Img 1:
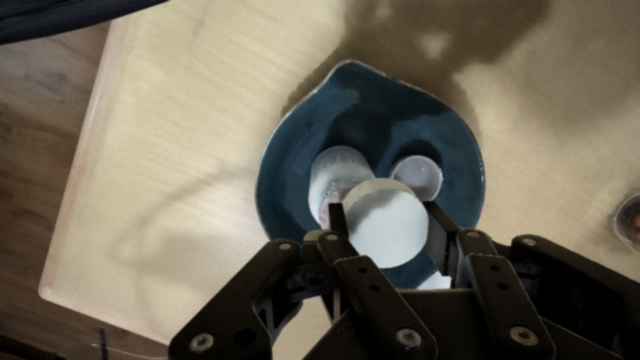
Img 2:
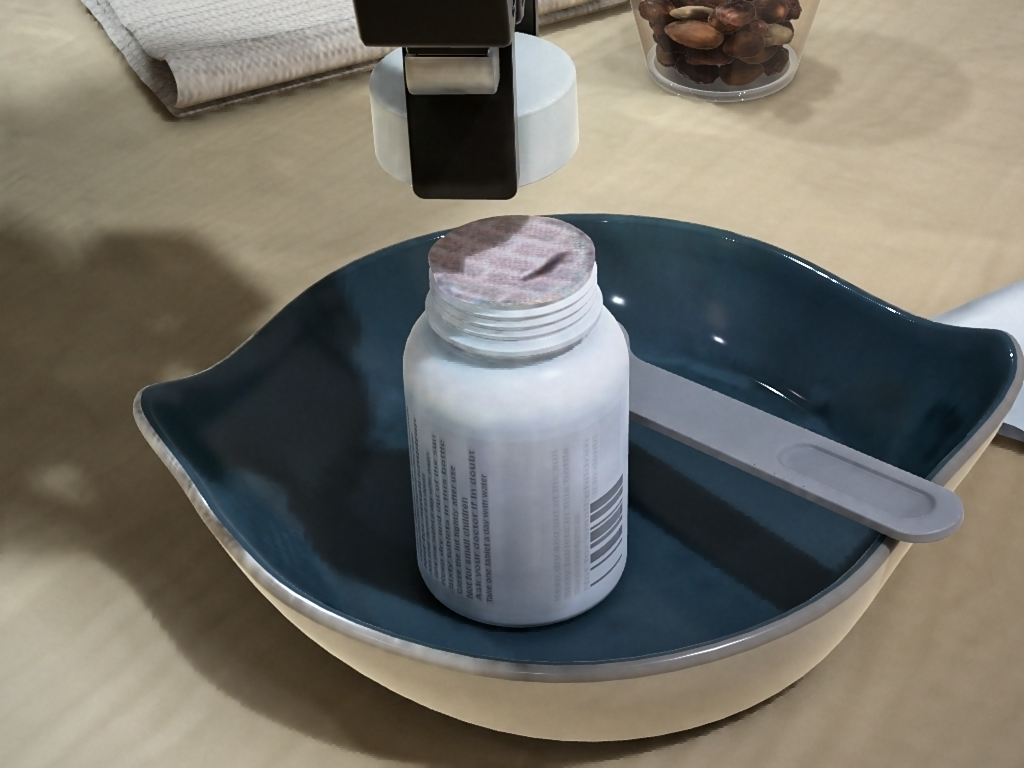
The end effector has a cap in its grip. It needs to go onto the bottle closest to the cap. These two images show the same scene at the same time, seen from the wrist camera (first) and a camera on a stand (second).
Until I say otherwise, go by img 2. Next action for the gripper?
Shift the cap 6 mm to the right and 16 mm toward the viewer. Then guide it straight on.
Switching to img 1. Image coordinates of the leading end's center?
(379, 216)
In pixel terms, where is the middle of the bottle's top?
(348, 215)
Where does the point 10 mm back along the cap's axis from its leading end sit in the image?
(383, 224)
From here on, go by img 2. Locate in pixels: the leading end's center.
(476, 143)
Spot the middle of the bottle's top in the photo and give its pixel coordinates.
(511, 256)
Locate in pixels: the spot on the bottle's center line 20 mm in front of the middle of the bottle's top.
(508, 175)
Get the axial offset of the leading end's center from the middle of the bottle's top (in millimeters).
19
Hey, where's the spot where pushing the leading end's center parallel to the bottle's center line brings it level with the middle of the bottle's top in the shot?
(480, 219)
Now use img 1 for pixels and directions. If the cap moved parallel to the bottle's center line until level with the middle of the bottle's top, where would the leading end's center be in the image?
(373, 202)
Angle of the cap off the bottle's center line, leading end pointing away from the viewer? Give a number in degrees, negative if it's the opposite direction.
1
